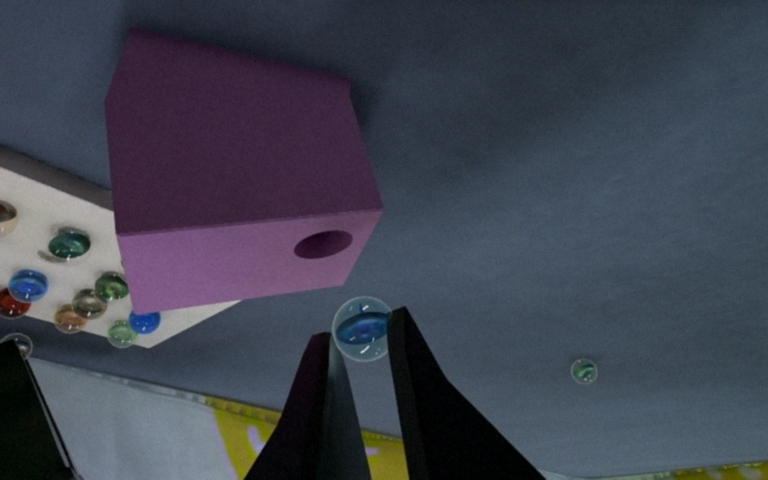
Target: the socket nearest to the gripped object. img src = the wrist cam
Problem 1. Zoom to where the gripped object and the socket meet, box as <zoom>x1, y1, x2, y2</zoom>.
<zoom>200, 120, 480, 400</zoom>
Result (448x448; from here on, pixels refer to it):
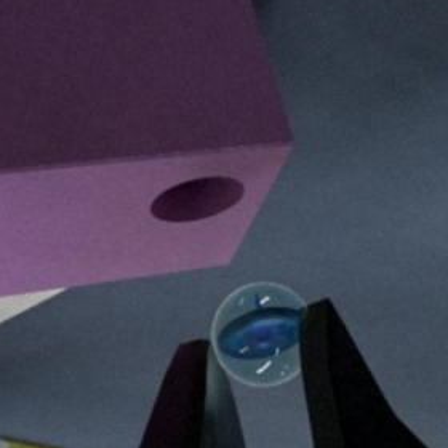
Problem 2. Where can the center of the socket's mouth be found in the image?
(197, 200)
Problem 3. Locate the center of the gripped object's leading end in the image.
(252, 292)
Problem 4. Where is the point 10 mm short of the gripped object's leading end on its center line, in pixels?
(268, 353)
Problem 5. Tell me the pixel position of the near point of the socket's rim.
(191, 179)
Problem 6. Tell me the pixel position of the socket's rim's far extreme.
(203, 218)
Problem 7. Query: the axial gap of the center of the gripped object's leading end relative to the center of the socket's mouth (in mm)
17.4
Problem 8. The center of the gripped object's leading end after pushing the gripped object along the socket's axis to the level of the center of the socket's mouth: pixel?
(223, 184)
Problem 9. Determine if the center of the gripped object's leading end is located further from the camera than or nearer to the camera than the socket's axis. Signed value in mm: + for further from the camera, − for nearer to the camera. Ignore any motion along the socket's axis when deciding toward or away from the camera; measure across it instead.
-3.2
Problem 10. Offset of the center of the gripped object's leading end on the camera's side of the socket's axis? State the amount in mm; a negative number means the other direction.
3.2
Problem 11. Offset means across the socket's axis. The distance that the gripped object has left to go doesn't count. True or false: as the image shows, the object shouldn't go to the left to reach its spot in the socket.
False
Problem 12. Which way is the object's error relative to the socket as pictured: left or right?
Right
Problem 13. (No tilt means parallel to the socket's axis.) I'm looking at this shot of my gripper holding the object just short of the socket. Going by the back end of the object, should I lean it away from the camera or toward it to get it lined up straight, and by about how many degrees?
Away from the camera, 16°
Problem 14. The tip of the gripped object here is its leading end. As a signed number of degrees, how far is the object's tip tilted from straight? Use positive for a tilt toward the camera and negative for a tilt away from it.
-16°
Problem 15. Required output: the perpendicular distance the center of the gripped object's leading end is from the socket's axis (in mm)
5.4
